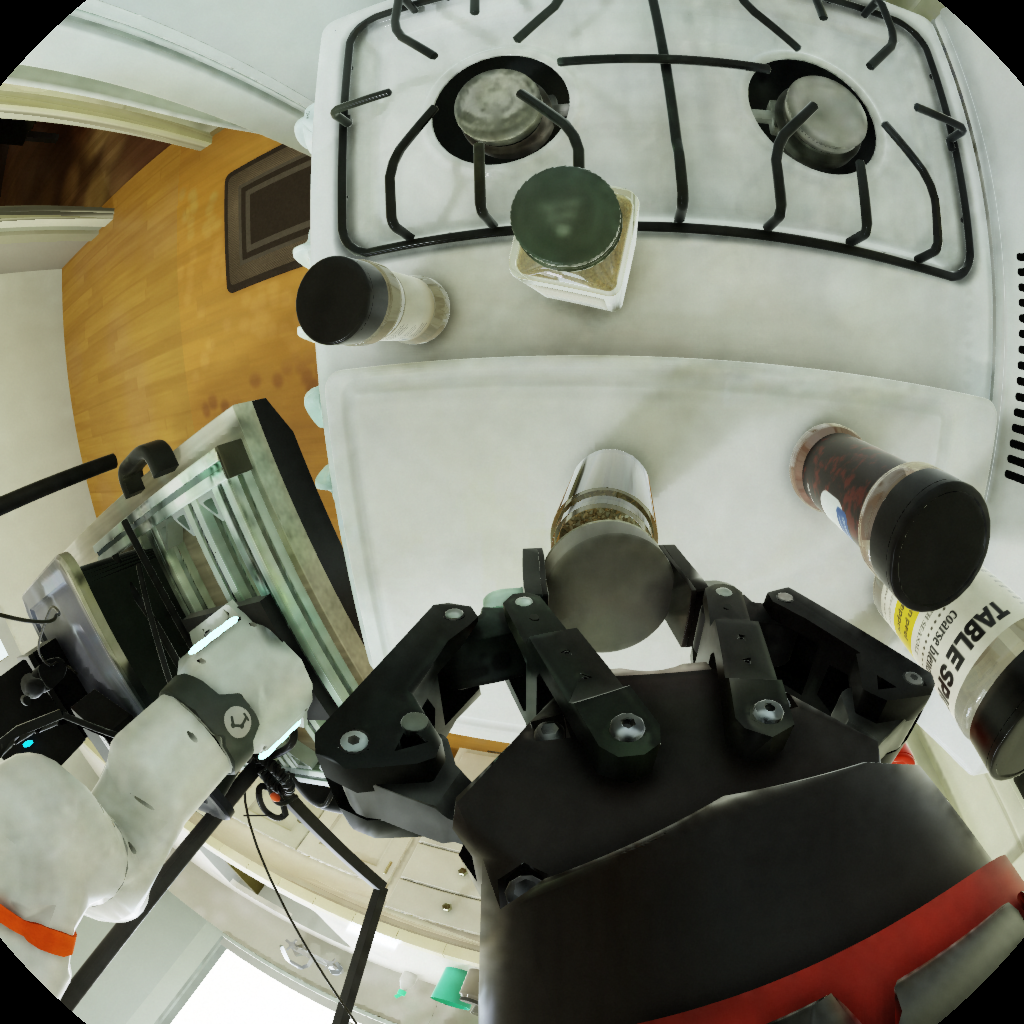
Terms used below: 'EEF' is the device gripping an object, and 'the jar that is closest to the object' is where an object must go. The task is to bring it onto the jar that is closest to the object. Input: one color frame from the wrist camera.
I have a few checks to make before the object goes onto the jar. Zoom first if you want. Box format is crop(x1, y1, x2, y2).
crop(480, 460, 700, 680)
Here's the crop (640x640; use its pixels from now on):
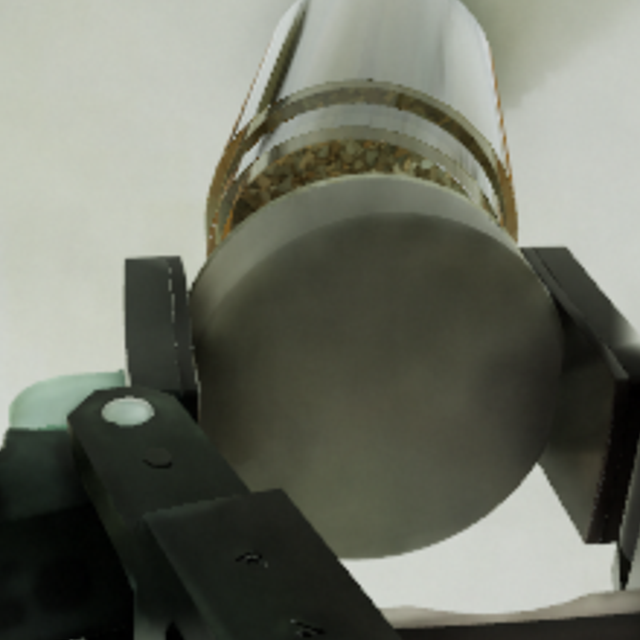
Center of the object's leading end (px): (359,348)
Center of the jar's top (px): (355,271)
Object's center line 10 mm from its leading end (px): (375,387)
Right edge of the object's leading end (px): (535,350)
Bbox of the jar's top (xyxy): [207, 128, 505, 401]
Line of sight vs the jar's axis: 25°
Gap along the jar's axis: 1.30 cm
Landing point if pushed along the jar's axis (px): (365,301)
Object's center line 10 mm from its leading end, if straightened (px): (354,389)
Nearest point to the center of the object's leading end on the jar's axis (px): (349,316)
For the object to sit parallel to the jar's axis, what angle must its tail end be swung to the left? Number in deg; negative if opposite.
14
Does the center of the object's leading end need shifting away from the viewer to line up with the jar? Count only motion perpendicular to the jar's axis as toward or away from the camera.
No
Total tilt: 14°
